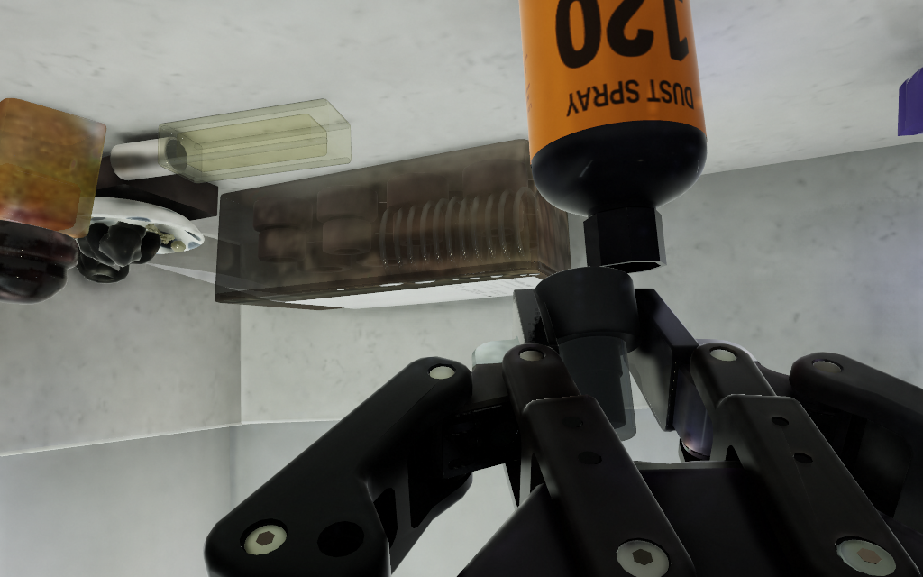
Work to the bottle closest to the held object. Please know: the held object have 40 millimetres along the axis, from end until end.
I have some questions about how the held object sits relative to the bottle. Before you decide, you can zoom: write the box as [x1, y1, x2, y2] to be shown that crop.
[470, 200, 720, 450]
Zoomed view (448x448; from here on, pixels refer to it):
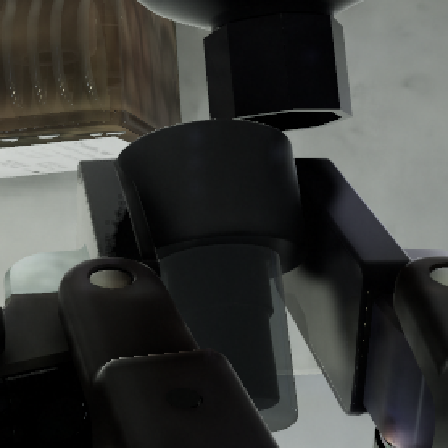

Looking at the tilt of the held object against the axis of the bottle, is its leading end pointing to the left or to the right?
left

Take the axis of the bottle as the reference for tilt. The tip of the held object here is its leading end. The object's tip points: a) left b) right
a

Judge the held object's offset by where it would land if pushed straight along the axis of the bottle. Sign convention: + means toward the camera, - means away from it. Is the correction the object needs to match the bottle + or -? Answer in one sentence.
The correction is -.

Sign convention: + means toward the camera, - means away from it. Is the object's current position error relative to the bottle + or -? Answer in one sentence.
The error is +.

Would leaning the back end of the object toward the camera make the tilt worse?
Yes

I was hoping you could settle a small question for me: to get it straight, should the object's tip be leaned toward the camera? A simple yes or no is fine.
Yes
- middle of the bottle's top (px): (280, 122)
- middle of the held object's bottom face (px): (202, 155)
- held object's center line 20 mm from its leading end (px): (218, 284)
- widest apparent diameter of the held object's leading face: 177 px
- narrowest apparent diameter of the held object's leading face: 69 px
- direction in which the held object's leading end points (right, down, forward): [-0.03, -0.91, 0.41]
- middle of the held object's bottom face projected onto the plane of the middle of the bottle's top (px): (199, 125)
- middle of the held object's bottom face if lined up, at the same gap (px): (283, 152)
